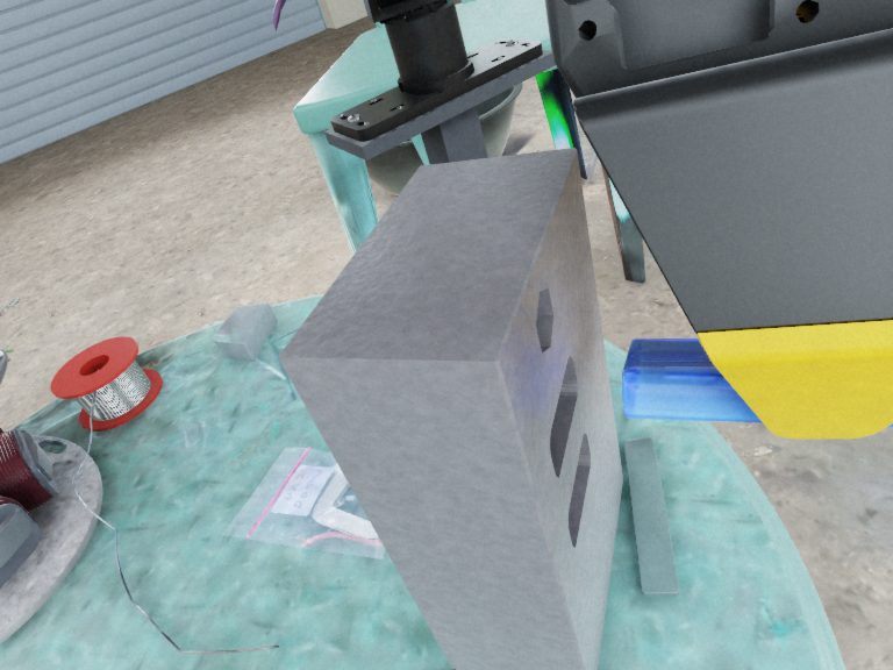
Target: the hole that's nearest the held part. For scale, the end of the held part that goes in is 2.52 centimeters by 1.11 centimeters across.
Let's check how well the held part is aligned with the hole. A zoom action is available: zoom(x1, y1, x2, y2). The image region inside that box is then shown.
zoom(460, 250, 820, 610)
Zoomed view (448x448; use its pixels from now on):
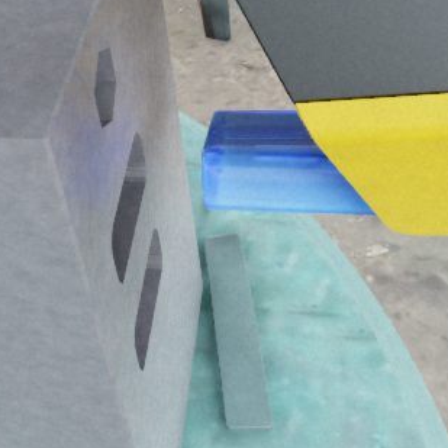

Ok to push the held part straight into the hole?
Not yet. Roll the held part 25° counterclockwise, as seen from its tail end. Shift the held part 8 mm toward the bottom of the picture and 3 mm to the near side. Then push it straight in.

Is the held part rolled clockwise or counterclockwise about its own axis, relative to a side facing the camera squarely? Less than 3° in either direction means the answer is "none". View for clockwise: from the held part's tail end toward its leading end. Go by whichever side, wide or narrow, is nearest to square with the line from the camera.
counterclockwise
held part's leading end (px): (207, 157)
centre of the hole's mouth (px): (129, 202)
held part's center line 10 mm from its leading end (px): (269, 157)
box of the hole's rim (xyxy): [112, 132, 146, 283]
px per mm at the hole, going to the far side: 1.3
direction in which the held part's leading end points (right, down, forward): [-0.92, 0.03, 0.40]
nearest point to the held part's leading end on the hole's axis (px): (204, 206)
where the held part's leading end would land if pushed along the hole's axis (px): (135, 155)
